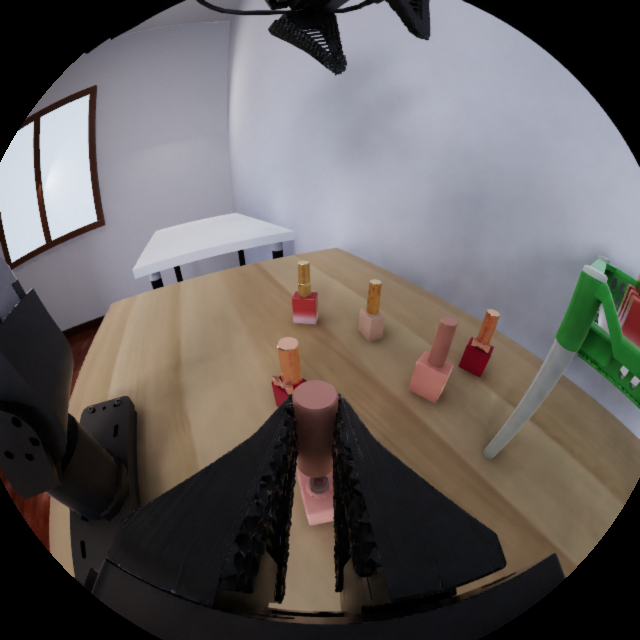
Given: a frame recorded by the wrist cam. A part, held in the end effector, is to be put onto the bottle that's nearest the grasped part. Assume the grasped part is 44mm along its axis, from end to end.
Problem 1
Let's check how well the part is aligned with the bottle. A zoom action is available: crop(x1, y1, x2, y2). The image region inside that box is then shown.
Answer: crop(270, 420, 370, 520)
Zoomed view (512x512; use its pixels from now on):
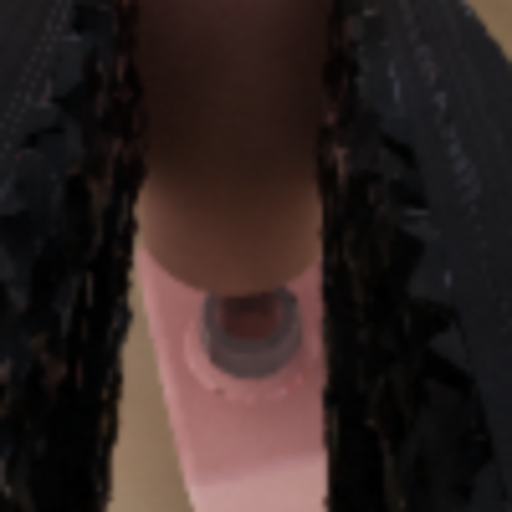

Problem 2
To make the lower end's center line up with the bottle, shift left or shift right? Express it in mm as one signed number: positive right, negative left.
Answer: 1

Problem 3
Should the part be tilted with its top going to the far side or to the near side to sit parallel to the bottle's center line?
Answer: near side

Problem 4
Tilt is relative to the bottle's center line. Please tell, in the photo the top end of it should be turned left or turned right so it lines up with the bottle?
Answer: left
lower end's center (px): x=235, y=213
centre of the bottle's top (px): x=249, y=312
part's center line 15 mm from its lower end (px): x=234, y=120
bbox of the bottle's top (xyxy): [201, 270, 297, 354]
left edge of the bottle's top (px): x=200, y=314
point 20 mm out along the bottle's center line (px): x=245, y=242
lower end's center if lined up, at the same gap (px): x=243, y=209
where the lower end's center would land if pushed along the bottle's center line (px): x=242, y=315
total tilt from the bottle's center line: 6.0°
